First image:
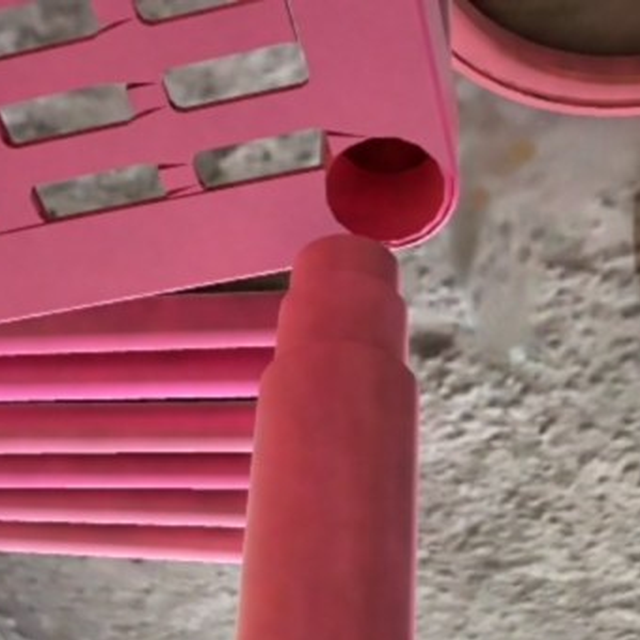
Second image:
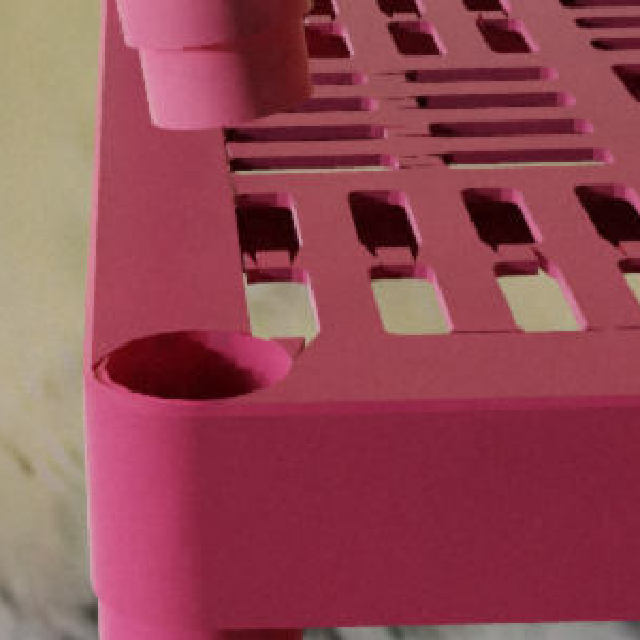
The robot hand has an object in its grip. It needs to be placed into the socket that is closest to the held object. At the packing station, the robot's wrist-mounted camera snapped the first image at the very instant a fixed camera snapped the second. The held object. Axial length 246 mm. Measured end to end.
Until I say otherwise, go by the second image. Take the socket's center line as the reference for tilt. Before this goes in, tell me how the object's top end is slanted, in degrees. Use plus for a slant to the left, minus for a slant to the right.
+10°
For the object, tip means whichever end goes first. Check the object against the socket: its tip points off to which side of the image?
Right
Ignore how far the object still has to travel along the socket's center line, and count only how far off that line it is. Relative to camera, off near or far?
Far
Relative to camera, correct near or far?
Near
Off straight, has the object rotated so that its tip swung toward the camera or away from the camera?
Toward the camera
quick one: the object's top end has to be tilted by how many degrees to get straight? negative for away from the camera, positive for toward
+2°
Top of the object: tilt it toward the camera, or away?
Toward
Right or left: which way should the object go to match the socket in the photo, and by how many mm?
Left, 4.1 mm
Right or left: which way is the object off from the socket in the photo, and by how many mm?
Right, 4.1 mm
